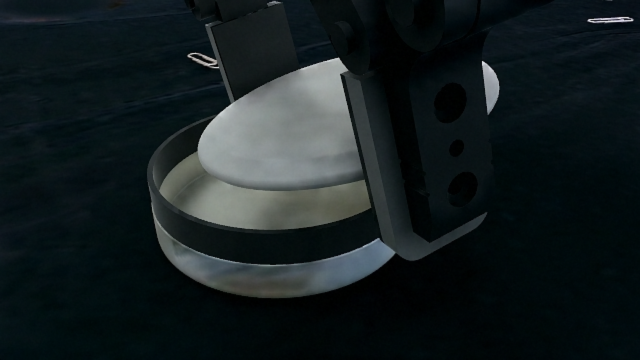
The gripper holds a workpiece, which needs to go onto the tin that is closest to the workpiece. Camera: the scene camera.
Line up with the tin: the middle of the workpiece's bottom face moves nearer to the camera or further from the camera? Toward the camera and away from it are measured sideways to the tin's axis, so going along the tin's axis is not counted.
further
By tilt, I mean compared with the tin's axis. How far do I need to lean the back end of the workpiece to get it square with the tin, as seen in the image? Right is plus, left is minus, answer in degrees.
13.5°
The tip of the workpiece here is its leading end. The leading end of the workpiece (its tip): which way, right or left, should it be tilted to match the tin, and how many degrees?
Left, 13.5°
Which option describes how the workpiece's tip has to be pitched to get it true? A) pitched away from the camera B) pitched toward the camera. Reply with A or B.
A
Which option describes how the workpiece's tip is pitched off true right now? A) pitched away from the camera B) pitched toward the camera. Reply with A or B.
B
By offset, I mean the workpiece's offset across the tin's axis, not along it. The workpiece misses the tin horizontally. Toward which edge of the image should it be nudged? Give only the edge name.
left
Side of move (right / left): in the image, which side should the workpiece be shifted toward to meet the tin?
Left
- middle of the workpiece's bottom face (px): (343, 112)
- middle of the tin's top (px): (281, 156)
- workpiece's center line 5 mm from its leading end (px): (339, 94)
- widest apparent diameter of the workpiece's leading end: 306 px
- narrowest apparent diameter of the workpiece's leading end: 117 px
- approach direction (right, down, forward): [0.01, 0.86, 0.51]
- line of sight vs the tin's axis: 61.6°
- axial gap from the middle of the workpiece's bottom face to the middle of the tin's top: 18.1 mm
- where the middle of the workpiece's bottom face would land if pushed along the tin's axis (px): (343, 176)
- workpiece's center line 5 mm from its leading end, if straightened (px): (344, 93)
